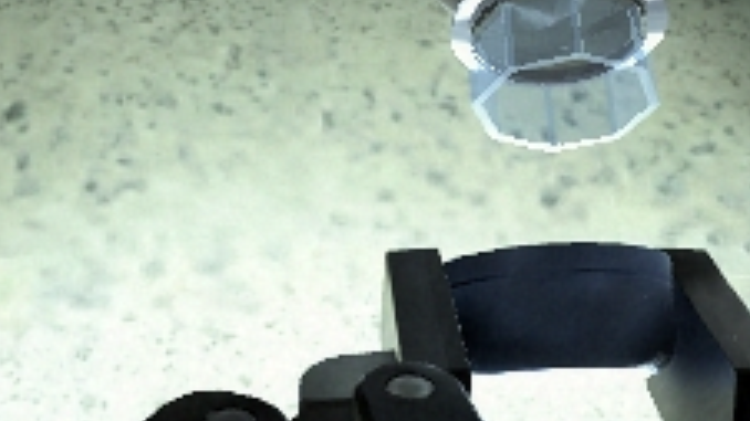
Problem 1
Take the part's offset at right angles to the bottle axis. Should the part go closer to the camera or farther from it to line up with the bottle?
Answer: Closer

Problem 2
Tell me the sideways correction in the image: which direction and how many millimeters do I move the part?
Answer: Right, 4.4 mm

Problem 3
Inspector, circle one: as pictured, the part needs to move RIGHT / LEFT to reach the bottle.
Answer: Right

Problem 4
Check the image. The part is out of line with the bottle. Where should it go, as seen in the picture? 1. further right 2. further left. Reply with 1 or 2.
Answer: 1

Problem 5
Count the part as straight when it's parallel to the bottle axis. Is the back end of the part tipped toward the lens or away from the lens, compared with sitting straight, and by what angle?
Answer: Away from the lens, 13°

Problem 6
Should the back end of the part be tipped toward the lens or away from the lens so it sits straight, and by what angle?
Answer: Toward the lens, 13°

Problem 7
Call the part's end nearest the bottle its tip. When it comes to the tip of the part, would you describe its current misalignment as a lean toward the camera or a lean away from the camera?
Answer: Toward
